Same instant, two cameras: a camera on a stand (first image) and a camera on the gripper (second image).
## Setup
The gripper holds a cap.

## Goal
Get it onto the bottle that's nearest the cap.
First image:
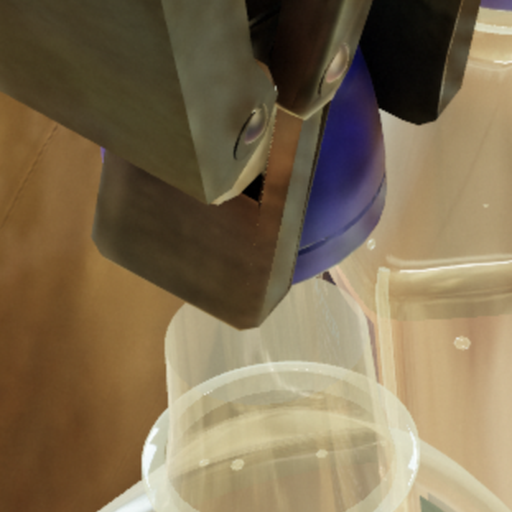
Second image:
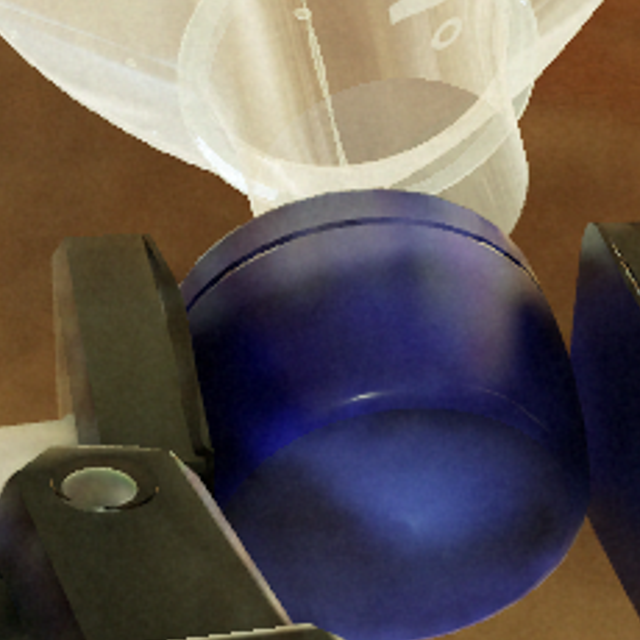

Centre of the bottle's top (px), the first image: (266, 336)
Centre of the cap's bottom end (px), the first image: (255, 211)
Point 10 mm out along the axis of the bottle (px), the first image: (259, 269)
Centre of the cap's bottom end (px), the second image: (347, 326)
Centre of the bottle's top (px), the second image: (391, 193)
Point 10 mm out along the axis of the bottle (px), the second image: (411, 267)
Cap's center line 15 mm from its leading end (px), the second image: (378, 464)
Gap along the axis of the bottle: 13 mm
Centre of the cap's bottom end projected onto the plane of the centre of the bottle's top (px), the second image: (324, 226)
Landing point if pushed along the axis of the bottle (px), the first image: (265, 300)

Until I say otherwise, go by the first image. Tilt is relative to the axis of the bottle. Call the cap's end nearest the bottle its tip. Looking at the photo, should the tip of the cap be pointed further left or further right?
It should be pointed further left.

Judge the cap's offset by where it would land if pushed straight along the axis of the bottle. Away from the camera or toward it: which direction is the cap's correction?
Toward the camera.

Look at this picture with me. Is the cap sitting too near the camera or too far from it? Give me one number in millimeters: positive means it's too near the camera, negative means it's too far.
-6 mm

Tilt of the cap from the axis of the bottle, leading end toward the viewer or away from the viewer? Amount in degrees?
Toward, 1°
